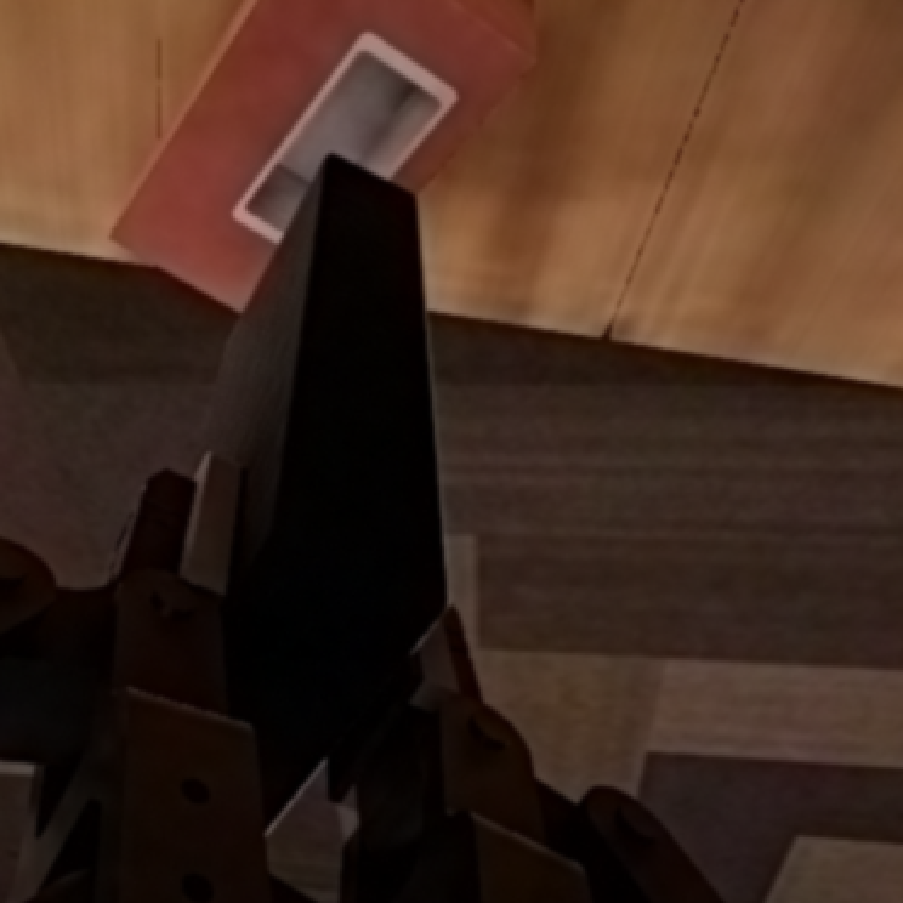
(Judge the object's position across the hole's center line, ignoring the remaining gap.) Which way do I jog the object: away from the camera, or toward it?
toward

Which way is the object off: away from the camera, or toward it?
away

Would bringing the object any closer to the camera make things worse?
No

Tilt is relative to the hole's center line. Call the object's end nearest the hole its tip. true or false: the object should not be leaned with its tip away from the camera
true

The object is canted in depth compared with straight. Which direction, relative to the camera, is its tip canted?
Away from the camera

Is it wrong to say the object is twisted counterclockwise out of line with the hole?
No

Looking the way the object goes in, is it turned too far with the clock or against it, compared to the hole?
Against it

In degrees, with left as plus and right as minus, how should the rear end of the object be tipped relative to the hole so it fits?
+1.9°

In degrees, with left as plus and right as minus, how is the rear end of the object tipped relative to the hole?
-1.9°

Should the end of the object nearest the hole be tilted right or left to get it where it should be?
right
